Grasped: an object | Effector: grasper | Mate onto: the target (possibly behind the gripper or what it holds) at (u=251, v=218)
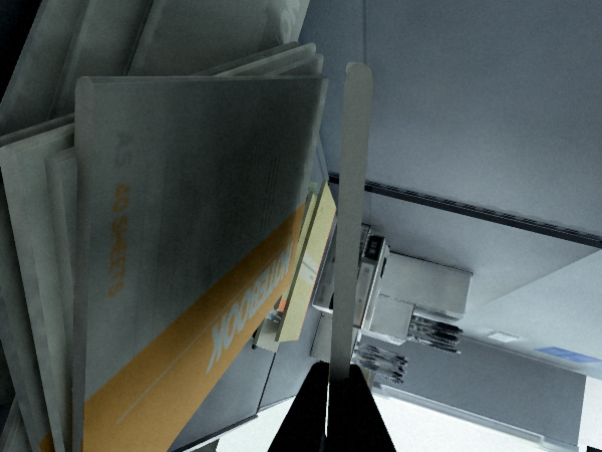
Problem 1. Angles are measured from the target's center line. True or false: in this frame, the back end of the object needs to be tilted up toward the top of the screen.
False
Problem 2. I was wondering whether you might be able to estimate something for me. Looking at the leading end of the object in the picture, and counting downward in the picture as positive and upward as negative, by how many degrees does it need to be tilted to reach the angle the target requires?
-12°
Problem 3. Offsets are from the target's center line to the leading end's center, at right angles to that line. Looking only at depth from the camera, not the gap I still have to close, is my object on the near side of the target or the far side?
It's on the near side.
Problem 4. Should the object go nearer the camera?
No
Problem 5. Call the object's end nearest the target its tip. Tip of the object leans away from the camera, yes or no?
No
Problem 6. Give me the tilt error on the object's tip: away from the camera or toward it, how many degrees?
Toward the camera, 7°
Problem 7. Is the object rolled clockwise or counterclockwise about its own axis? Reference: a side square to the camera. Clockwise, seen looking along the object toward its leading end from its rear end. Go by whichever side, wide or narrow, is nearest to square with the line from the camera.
counterclockwise
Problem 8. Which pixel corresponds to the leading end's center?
(337, 241)
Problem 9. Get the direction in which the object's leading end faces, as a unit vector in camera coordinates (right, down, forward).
[-1.00, -0.05, 0.04]
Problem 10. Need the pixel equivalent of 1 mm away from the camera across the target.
0.7
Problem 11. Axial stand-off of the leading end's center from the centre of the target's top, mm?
39.4 mm
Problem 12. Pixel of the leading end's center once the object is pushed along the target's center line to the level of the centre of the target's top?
(247, 217)
